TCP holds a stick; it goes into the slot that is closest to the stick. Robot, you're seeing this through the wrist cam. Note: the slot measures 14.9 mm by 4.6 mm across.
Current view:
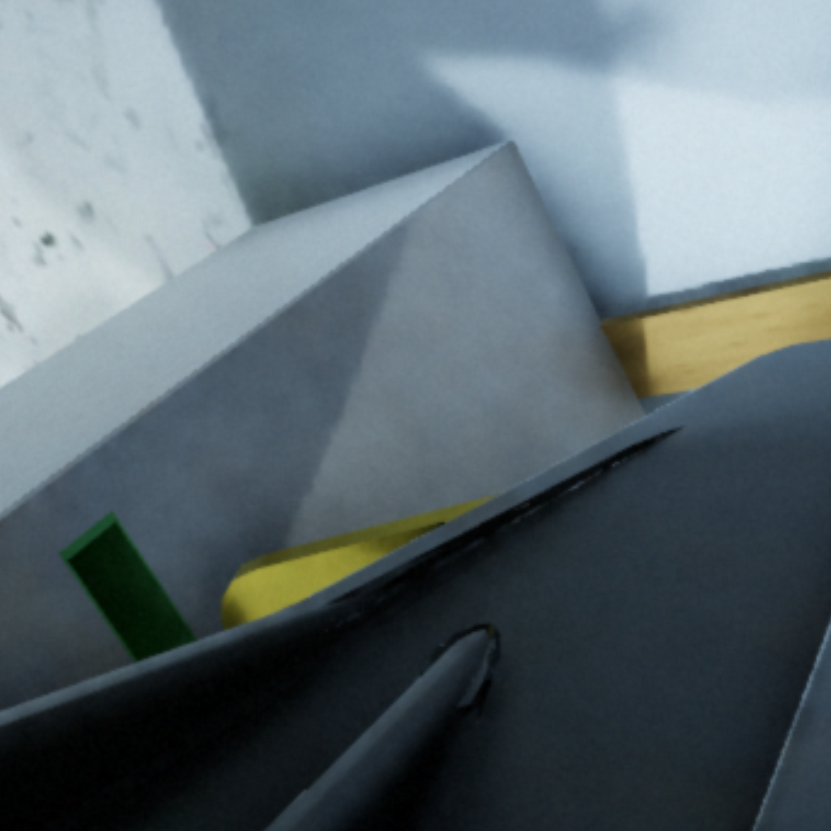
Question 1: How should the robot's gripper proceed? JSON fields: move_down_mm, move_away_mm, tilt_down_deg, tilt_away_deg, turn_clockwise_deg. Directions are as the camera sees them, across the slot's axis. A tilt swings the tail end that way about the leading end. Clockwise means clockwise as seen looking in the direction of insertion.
{"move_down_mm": -1.6, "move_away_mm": -5.2, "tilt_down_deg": 9, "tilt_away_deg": -22, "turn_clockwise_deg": 3}
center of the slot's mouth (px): (146, 619)
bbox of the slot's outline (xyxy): [67, 521, 217, 716]
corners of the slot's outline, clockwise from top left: (67, 560), (115, 521), (217, 674), (175, 716)
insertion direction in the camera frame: [-0.81, 0.17, 0.57]
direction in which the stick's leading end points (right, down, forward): [-0.95, 0.26, 0.20]
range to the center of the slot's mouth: 10.0 cm
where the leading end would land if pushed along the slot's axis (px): (205, 638)
